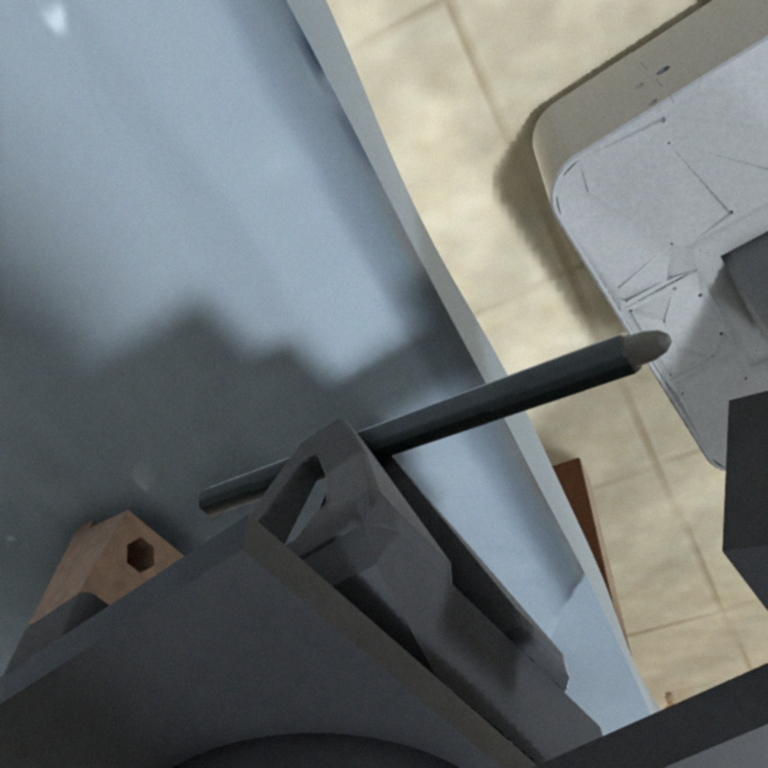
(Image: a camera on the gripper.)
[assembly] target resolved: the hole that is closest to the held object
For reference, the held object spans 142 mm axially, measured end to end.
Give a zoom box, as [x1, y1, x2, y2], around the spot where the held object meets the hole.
[80, 420, 320, 660]
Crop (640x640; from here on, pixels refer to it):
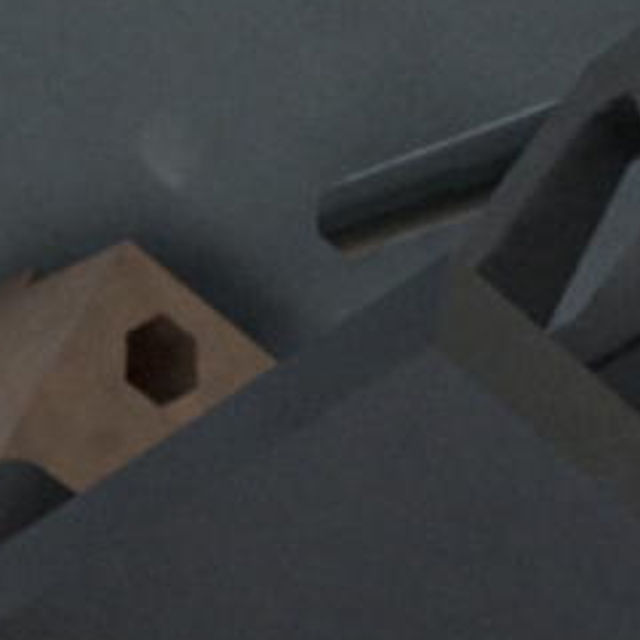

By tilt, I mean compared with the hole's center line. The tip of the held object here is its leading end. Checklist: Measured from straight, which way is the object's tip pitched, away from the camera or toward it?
The tip is pitched 4° away from the camera.

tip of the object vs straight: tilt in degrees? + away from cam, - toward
+4°

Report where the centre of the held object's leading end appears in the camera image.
x=344, y=219

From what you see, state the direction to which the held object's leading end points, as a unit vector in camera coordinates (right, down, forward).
[-0.74, 0.30, 0.61]

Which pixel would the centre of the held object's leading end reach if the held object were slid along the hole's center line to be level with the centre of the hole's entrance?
x=162, y=298

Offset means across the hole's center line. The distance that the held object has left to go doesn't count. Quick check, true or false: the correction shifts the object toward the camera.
True

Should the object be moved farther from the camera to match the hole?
No

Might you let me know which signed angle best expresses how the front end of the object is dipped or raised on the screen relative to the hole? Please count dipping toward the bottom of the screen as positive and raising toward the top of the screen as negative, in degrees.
-3°

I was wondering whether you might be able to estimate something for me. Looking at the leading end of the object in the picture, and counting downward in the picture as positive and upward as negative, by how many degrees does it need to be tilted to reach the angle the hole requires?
+3°

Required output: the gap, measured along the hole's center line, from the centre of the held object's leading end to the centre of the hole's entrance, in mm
33.7 mm

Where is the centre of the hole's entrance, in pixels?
x=162, y=360
